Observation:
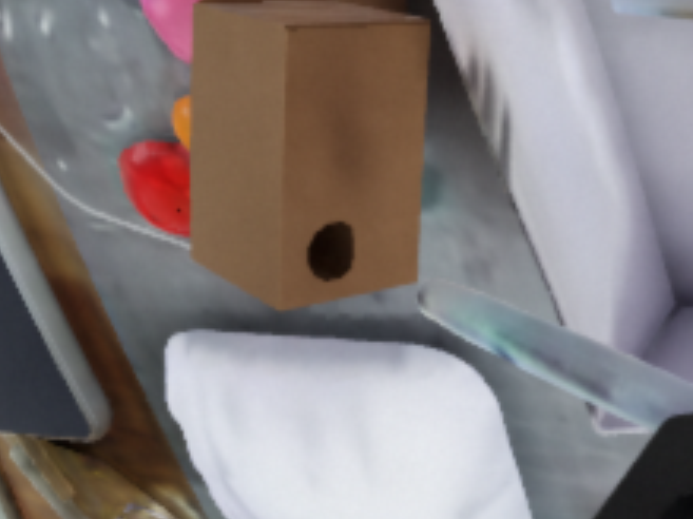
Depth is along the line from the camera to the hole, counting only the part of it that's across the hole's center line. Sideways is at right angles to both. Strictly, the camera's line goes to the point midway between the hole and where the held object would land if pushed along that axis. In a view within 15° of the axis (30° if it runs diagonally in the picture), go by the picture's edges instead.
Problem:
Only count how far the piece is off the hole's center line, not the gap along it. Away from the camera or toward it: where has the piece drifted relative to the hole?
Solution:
Away from it
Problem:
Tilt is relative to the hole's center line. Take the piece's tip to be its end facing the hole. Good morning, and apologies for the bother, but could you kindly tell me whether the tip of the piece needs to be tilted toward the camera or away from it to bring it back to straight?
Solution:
Toward
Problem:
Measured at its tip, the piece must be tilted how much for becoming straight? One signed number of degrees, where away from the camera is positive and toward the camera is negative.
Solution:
-6°
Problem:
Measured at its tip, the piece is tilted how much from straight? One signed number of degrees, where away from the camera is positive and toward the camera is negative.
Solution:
+6°
